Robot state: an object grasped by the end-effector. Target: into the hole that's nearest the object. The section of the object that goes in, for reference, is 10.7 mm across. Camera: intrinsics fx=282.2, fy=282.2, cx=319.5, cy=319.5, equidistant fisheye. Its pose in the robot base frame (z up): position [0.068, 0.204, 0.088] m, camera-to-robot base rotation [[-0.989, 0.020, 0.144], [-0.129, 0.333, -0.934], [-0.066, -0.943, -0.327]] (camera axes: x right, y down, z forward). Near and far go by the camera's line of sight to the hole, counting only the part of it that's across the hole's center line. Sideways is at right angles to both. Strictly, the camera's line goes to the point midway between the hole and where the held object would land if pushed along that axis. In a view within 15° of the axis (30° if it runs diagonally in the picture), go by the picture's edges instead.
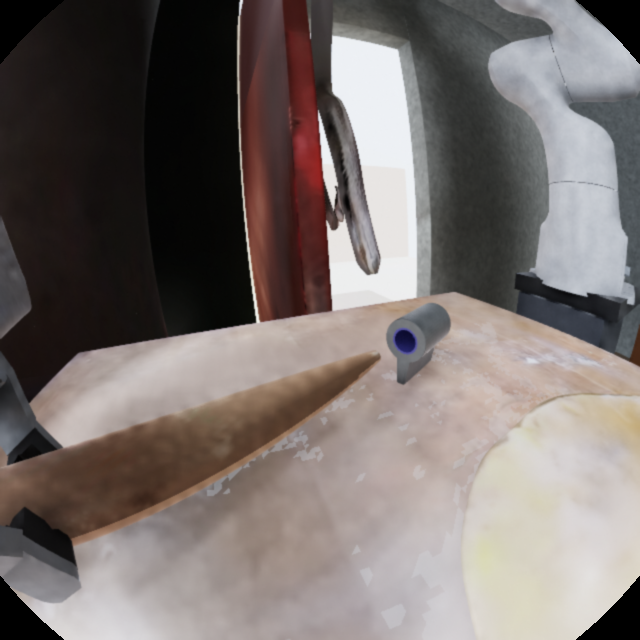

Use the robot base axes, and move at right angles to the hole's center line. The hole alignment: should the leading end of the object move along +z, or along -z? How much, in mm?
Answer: 3 mm +z

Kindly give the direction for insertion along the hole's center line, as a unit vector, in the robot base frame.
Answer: [-0.62, -0.79, 0.00]

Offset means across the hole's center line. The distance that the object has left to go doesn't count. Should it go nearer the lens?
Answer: Yes

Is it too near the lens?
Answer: No

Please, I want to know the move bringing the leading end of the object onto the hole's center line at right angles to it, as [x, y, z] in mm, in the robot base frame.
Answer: [-4.7, 3.6, 2.9]
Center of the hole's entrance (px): (405, 341)
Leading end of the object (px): (376, 355)
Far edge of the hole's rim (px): (397, 346)
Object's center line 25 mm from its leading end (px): (342, 374)
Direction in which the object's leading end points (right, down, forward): [0.72, -0.24, 0.65]
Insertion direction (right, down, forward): [0.71, -0.27, 0.65]
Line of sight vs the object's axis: 42 degrees
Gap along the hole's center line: 17 mm
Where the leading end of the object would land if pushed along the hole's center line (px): (395, 343)
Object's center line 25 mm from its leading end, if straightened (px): (343, 376)
